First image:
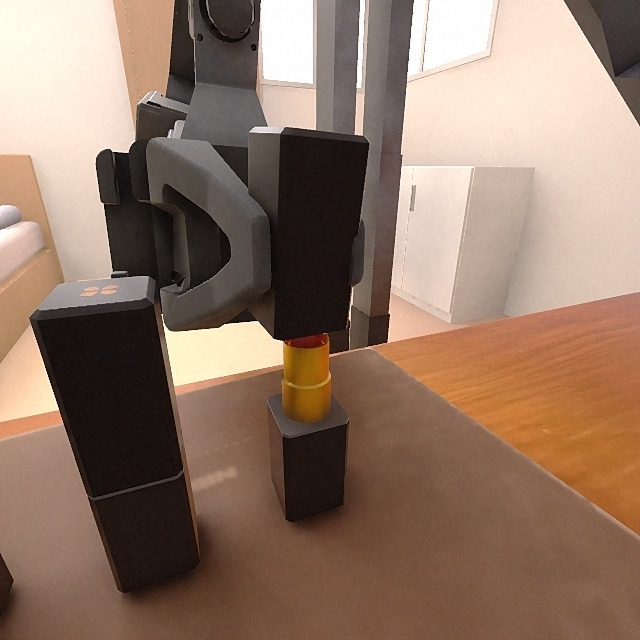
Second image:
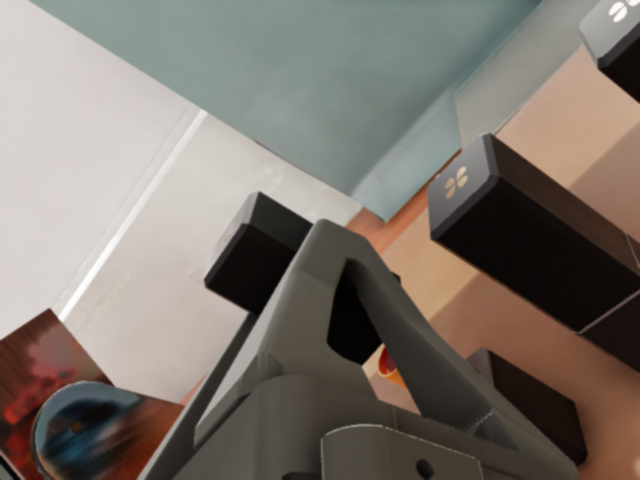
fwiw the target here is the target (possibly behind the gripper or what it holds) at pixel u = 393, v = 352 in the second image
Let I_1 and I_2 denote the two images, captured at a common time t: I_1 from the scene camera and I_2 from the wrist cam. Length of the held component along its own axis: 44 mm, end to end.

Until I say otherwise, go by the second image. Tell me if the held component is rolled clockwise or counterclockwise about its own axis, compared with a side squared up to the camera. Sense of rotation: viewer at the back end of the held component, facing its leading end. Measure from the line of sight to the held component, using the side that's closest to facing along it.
clockwise
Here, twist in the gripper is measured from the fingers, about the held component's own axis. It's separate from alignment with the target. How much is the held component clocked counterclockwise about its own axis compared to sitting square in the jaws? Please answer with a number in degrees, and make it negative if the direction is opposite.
8
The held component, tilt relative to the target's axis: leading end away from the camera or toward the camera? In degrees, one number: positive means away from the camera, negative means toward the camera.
-5
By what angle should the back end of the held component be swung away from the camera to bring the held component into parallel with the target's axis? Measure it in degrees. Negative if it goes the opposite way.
-5
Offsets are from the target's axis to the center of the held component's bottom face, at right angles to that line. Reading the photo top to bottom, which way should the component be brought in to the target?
Toward the bottom
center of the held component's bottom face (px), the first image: [297, 317]
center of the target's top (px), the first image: [306, 338]
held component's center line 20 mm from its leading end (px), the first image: [301, 242]
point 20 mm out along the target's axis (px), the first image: [305, 269]
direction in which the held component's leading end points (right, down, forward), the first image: [-0.08, 0.90, 0.42]
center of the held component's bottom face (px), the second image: [377, 323]
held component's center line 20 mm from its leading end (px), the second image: [311, 284]
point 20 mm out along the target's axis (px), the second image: [330, 316]
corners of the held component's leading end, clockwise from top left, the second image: [400, 273], [403, 319], [353, 375], [354, 326]
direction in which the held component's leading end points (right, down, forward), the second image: [0.83, 0.50, 0.23]
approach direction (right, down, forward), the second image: [0.81, 0.50, 0.31]
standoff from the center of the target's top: 8.0 mm
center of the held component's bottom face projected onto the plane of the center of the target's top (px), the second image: [401, 337]
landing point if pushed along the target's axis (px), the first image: [297, 344]
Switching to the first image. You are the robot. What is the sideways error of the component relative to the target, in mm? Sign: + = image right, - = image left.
-2.4 mm
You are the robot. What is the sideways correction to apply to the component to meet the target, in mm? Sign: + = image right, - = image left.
+2.4 mm
